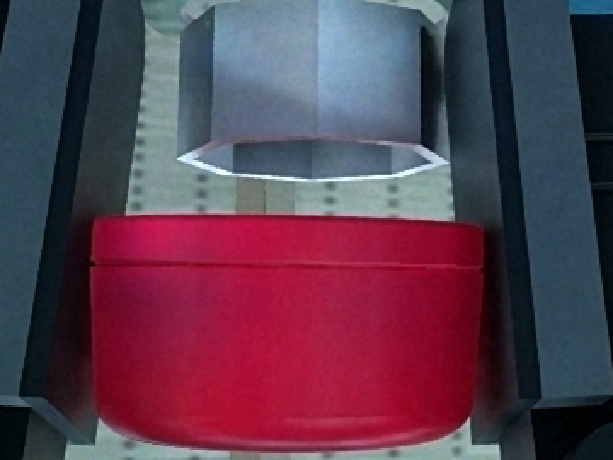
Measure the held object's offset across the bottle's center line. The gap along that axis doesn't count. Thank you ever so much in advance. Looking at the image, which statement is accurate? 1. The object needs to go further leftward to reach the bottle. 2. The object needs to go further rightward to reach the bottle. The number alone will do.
2

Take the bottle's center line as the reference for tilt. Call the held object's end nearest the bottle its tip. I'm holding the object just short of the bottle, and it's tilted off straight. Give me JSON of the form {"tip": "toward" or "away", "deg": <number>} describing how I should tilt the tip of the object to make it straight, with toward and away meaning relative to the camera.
{"tip": "away", "deg": 4.1}

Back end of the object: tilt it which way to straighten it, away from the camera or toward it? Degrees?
Toward the camera, 4.1°

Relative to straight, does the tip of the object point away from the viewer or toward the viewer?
toward

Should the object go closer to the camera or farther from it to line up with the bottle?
Farther
